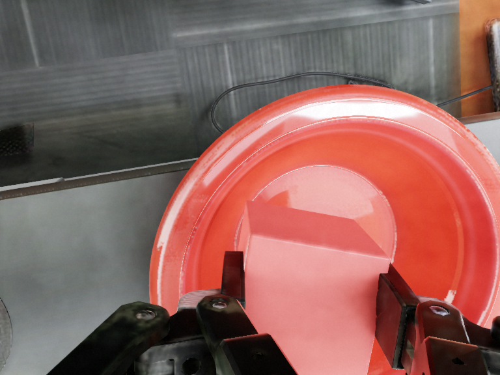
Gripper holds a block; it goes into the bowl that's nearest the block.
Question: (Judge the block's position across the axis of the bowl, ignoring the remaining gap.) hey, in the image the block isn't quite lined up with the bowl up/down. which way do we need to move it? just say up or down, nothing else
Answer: down
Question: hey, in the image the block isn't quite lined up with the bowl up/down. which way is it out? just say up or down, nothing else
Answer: up
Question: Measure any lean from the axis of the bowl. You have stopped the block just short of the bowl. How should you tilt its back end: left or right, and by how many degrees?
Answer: Right, 6°
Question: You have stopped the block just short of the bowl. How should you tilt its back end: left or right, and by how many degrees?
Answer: Right, 6°
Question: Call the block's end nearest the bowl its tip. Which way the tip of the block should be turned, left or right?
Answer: It should be turned to the left.
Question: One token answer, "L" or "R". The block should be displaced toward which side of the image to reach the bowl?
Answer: R
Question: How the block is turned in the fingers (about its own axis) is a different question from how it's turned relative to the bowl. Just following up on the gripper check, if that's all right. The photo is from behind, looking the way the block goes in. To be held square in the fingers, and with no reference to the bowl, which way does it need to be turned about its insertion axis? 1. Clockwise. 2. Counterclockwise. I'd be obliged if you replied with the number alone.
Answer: 2
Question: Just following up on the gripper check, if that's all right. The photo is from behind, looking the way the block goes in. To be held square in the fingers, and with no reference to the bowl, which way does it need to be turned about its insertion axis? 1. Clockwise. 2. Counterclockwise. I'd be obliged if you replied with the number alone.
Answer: 2
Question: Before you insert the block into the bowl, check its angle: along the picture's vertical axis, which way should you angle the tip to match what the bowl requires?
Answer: Up
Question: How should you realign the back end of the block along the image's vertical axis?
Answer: Tilt it down
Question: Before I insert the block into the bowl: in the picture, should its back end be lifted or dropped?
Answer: Dropped
